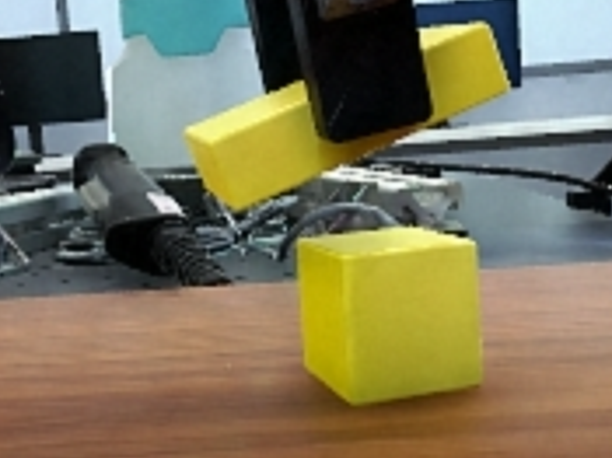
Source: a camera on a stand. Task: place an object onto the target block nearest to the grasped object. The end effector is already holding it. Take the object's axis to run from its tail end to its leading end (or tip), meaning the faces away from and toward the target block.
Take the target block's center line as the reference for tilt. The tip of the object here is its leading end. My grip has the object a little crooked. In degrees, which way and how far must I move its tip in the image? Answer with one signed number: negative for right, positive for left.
15°
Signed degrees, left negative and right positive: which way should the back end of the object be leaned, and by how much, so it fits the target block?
+15°
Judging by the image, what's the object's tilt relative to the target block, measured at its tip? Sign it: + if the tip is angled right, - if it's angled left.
15°
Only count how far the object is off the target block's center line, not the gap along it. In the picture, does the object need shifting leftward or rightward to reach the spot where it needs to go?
It needs shifting rightward.
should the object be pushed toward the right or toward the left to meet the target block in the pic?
toward the right
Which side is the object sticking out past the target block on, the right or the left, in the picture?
left
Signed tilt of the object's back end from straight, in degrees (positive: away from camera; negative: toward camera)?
-12°
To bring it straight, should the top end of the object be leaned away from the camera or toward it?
Lean it 12 degrees away from the camera.
